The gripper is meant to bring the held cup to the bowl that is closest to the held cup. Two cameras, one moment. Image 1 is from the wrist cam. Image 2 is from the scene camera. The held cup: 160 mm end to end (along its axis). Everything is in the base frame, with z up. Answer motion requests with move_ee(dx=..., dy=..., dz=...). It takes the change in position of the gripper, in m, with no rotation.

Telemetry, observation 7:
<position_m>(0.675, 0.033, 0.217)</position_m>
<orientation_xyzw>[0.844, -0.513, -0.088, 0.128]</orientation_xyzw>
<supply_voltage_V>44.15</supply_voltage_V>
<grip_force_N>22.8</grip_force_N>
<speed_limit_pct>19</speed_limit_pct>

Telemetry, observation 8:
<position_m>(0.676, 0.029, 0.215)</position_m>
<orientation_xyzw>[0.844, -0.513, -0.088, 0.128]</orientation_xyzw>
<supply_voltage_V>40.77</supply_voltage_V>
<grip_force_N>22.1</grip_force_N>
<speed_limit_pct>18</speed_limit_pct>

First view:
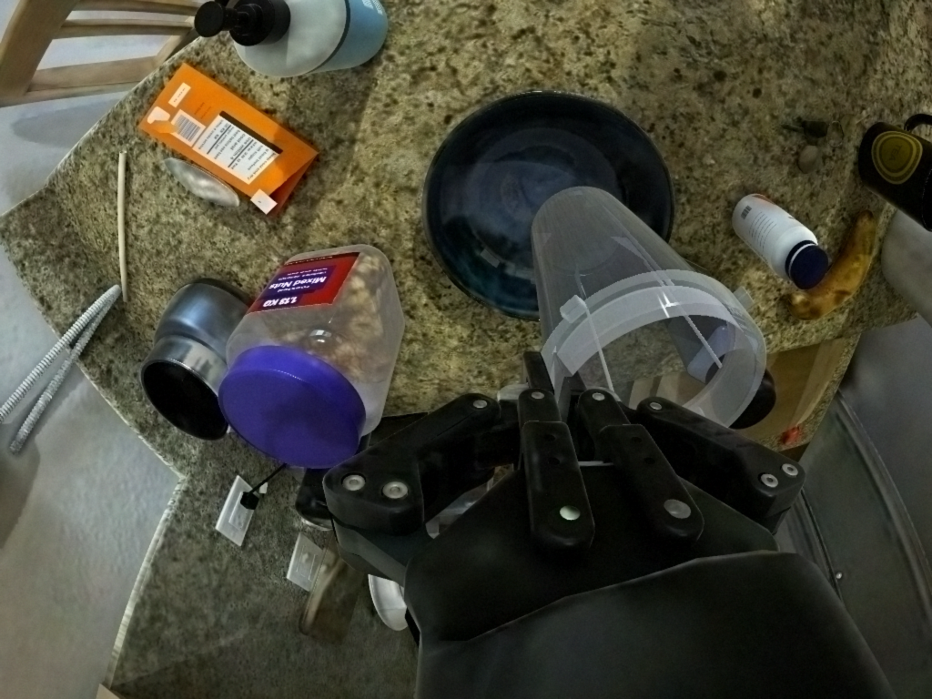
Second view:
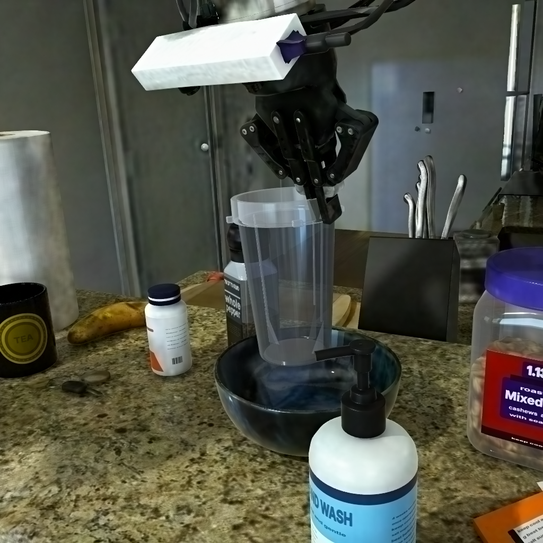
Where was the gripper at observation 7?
(0.675, 0.033, 0.217)

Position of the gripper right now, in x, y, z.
(0.676, 0.029, 0.215)
